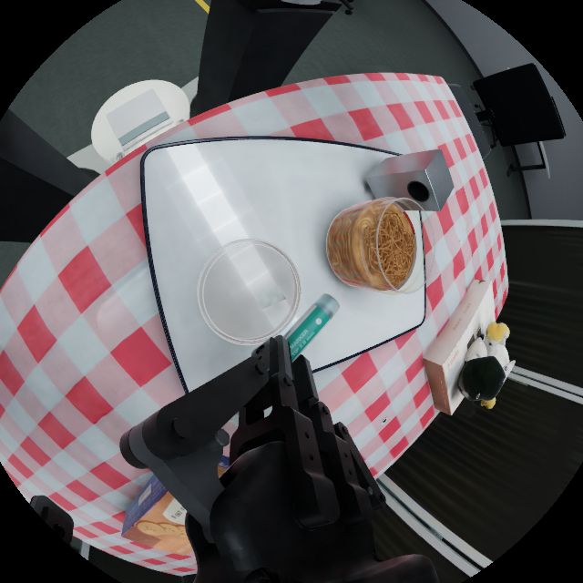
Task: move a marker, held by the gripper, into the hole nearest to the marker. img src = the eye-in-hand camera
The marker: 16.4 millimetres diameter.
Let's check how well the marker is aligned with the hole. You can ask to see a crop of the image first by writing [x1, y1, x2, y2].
[220, 120, 520, 420]
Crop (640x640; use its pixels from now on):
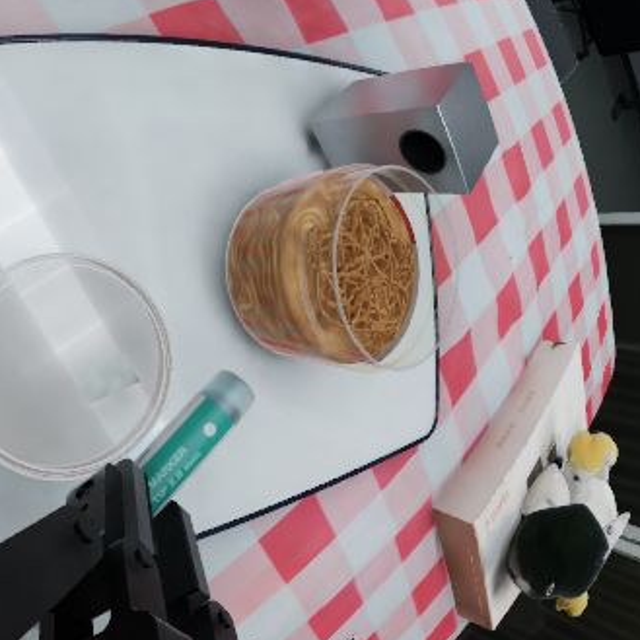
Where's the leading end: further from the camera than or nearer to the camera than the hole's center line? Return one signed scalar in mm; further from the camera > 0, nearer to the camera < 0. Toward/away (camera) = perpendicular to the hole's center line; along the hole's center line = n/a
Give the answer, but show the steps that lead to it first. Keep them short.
Leading end at (238, 384), hole at (422, 152)
Gap along the axis ≈ 126.7 mm
Pushed straight in, it lands at (415, 161)
Its miss has a component of 12.1 px further from the camera
Scale that way ≈ 1.65 px/mm
Offset = 12.1 / 1.65 = 7.3 mm
Final answer: 7.3
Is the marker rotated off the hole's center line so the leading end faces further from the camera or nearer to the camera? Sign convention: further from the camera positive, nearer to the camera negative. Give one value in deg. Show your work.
If it were straight, the marker would be seen about 75° from end-on
It's seen about 72° from end-on
Its rear end leans 75 - 72 = 3° nearer to the camera, so its leading end points further from the camera
Final answer: 3
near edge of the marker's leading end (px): (243, 378)
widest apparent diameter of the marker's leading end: 47 px
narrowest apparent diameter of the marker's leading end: 14 px
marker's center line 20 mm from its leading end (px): (197, 430)
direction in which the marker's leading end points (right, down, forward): [0.67, -0.71, 0.22]
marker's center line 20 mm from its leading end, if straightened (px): (198, 431)
